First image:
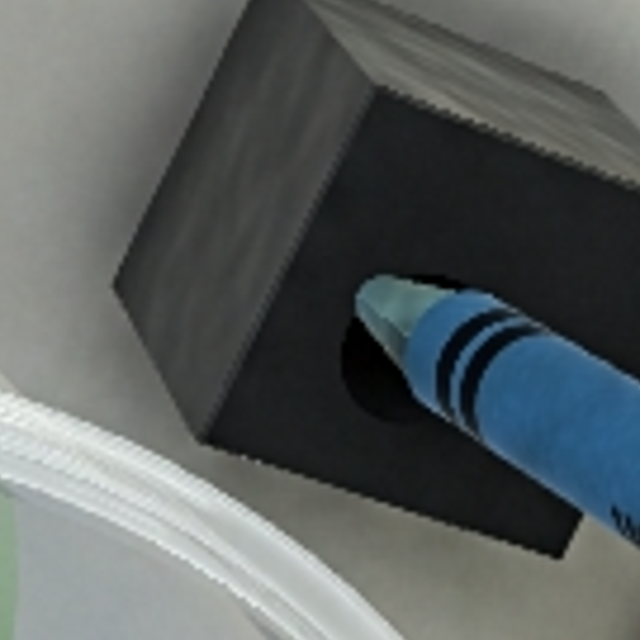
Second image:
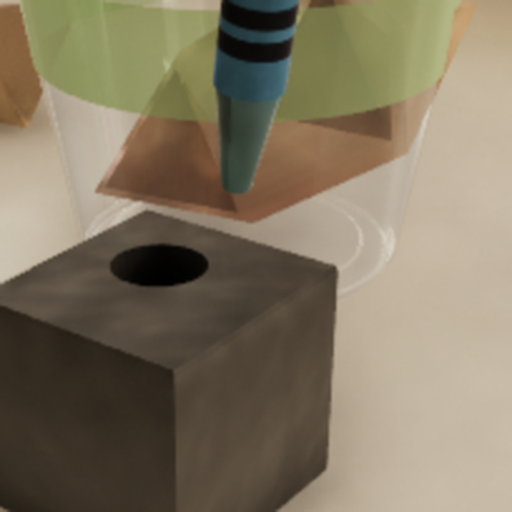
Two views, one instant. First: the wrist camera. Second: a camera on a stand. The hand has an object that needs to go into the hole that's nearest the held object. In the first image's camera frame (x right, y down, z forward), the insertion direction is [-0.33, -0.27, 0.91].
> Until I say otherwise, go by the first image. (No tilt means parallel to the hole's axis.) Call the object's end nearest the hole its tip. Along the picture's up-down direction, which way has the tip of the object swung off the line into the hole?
Downward

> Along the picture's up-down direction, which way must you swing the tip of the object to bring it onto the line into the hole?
Upward
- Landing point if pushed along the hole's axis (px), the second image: (235, 250)
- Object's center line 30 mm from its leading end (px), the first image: (592, 434)
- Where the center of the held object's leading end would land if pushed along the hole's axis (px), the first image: (344, 254)
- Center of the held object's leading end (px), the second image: (235, 188)

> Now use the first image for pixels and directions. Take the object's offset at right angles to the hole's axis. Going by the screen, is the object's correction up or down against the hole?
The correction is down on the screen.
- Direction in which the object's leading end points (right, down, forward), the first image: [-0.45, -0.13, 0.88]

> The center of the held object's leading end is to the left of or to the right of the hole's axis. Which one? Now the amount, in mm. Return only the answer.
Left, 5.1 mm

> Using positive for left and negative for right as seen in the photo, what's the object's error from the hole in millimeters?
+5.1 mm
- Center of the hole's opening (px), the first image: (418, 350)
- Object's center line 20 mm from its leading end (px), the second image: (257, 19)
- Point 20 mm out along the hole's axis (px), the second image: (155, 90)
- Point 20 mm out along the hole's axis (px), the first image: (512, 481)
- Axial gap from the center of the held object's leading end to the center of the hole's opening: 7.5 mm
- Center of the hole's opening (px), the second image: (159, 264)

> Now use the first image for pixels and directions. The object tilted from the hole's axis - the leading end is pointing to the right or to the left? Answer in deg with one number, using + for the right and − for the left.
-8
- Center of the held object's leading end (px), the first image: (376, 299)
